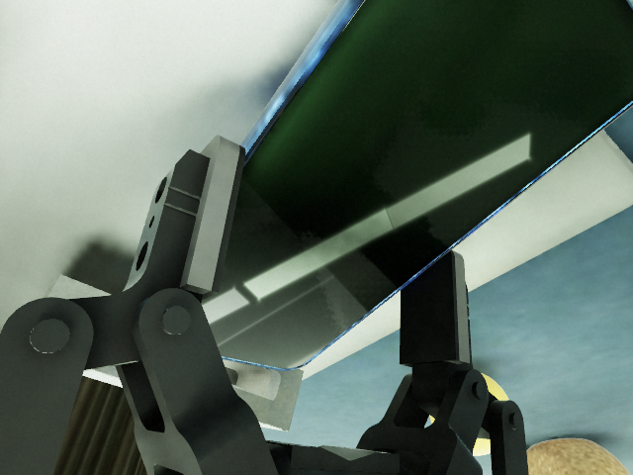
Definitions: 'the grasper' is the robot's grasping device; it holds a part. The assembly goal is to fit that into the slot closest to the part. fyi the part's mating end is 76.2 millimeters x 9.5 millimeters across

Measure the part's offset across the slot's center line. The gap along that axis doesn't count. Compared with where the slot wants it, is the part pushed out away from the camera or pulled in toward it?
Pushed out
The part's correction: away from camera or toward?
Toward the camera.
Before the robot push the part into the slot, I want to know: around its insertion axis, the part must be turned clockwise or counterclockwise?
Clockwise
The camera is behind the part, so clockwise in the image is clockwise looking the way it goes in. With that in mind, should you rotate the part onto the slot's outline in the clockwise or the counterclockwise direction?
Rotate it in the clockwise direction.
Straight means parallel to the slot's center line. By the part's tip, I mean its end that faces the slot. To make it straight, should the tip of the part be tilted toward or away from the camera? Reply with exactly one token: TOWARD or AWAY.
AWAY
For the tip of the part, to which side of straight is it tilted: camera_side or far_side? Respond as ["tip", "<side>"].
["tip", "camera_side"]
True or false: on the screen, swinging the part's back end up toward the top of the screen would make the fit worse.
True
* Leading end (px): [216, 349]
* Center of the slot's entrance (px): [192, 355]
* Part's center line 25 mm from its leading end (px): [248, 317]
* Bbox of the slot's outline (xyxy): [92, 307, 272, 396]
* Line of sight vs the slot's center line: 20°
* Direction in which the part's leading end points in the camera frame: [-0.59, 0.61, 0.53]
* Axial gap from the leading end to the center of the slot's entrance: 15.9 mm
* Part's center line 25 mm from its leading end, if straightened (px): [245, 345]
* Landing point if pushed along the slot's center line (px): [202, 351]
